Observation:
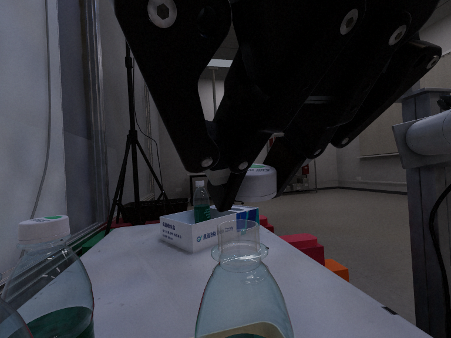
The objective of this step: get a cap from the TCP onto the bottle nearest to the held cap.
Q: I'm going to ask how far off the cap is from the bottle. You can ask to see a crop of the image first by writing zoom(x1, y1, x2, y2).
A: zoom(200, 150, 320, 270)
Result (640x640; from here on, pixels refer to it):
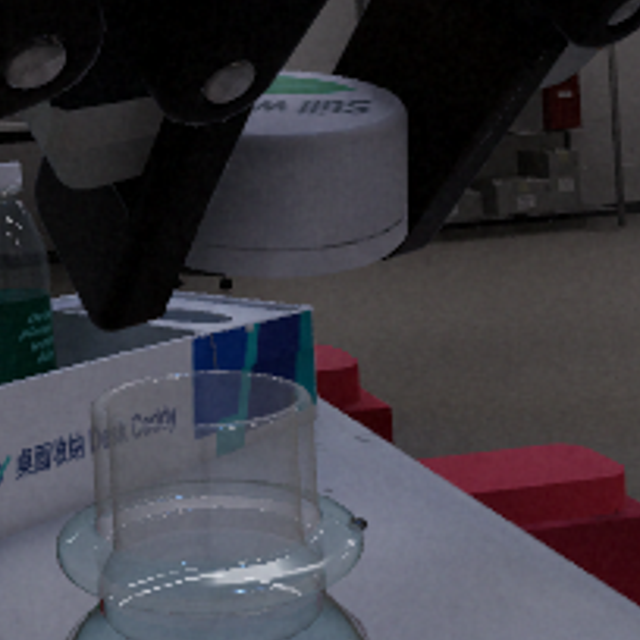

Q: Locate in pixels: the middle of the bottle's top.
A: (200, 396)

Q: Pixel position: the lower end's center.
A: (265, 223)

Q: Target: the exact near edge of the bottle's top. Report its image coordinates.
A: (197, 428)

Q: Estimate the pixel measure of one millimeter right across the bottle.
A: 8.7

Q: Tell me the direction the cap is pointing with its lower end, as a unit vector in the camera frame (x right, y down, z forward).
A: [0.02, 0.97, 0.25]

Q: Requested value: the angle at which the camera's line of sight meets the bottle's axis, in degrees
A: 75

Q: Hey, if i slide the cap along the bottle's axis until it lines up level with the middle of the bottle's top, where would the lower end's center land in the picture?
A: (274, 381)

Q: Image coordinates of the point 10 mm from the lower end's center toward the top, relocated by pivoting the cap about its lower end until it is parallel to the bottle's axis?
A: (260, 139)

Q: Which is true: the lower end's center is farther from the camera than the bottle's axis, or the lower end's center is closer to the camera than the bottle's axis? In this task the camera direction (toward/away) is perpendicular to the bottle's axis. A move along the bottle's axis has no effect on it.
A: farther

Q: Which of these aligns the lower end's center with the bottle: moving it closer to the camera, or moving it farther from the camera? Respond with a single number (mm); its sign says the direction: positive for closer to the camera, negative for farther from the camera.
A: 5.6

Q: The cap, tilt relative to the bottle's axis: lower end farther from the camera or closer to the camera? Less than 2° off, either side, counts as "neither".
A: farther

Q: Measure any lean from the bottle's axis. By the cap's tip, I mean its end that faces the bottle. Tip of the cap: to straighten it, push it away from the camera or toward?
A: Toward

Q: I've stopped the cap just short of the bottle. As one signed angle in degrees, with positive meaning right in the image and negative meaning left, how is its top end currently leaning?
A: 3°

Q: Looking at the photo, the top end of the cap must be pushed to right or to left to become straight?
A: left

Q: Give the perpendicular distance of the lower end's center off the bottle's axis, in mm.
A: 10.4
